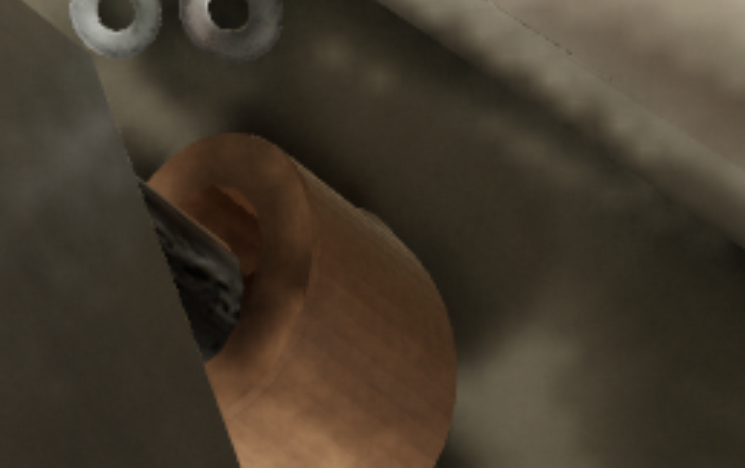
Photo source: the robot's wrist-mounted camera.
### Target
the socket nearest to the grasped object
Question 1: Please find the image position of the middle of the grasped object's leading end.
(191, 303)

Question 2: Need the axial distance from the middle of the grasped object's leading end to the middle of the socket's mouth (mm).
2.3 mm

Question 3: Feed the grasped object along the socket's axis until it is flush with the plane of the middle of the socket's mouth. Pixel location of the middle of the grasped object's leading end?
(208, 315)

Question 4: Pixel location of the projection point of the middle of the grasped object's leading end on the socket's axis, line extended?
(181, 249)

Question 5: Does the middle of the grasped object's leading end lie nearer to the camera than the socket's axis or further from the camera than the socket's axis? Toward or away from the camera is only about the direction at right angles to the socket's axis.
nearer

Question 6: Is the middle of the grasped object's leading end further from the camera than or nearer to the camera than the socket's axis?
nearer
